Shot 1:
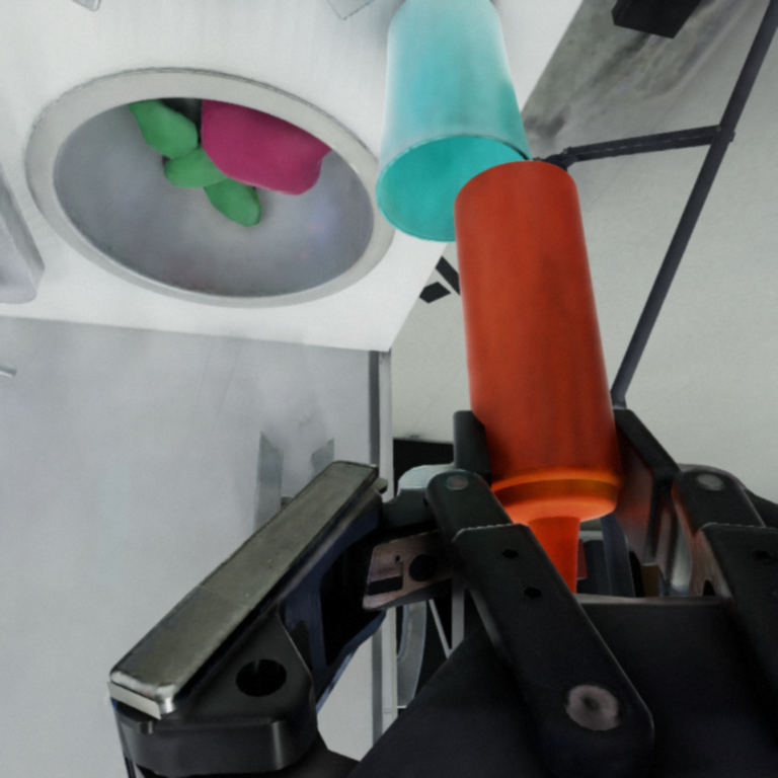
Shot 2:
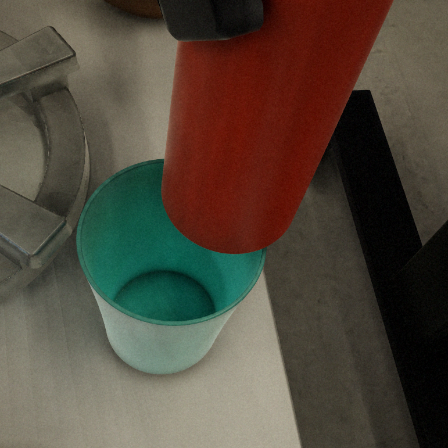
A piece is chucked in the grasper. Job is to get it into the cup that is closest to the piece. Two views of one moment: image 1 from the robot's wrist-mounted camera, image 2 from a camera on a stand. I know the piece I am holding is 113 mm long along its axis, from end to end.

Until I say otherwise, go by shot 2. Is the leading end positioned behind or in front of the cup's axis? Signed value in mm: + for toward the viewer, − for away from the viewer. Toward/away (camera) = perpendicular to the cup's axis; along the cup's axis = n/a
-12.2

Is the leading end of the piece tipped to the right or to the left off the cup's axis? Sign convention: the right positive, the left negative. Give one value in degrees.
0
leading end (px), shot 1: (514,201)
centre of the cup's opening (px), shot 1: (455,194)
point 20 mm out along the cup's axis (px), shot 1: (459,250)
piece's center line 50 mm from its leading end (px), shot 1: (532,355)
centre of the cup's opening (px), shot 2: (175,236)
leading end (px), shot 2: (230,195)
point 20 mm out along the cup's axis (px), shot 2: (180,198)
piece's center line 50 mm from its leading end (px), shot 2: (266,67)
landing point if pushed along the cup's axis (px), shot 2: (227,205)
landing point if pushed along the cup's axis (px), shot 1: (512,185)
